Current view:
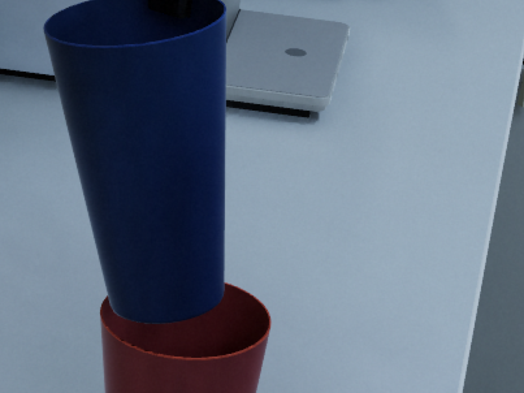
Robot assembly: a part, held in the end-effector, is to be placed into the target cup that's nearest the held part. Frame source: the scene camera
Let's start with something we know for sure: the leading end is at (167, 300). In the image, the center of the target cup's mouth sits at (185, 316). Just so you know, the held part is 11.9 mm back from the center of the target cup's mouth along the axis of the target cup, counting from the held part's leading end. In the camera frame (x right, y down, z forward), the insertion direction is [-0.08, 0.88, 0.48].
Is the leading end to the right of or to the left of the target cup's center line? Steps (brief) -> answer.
Leading end at (167, 300), target cup at (185, 316)
Gap along the axis ≈ 11.9 mm
Pushed straight in, it lands at (166, 320)
Its miss has a component of 19.3 px to the left
Scale that way ≈ 1.9 px/mm
Offset = 19.3 / 1.9 = 10.2 mm
=> left
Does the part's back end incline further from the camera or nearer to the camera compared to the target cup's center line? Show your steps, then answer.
If it were straight, the part would be seen about 61° from end-on
It's seen about 66° from end-on
Its back end leans 66 - 61 = 5° further from the camera, so its leading end points nearer to the camera
=> further
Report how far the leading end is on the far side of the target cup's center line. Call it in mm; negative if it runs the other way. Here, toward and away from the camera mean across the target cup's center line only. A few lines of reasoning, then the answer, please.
Leading end at (167, 300), target cup at (185, 316)
Gap along the axis ≈ 11.9 mm
Pushed straight in, it lands at (166, 320)
Its miss has a component of 6.1 px nearer to the camera
Scale that way ≈ 0.92 px/mm
Offset = 6.1 / 0.92 = 6.6 mm
=> -6.6
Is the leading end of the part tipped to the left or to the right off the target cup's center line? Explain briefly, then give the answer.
Leading end at (167, 300)
50 mm back along its center line: (157, 212)
If it were straight, that would be at (173, 215)
The difference has a component of 16.7 px to the left
At about 1.95 px/mm, that's 16.7 / 1.95 = 8.6 mm
Its back end leans asin(8.6 / 50) = 10° that way, so its leading end points to the right
=> right
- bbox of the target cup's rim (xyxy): [102, 276, 269, 358]
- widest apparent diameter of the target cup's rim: 168 px
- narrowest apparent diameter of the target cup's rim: 81 px
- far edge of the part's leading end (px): (170, 278)
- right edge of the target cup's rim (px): (269, 322)
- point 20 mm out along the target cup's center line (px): (188, 282)
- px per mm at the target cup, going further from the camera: 0.9
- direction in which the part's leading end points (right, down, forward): [0.09, 0.91, 0.41]
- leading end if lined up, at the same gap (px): (187, 296)
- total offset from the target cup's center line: 12.2 mm
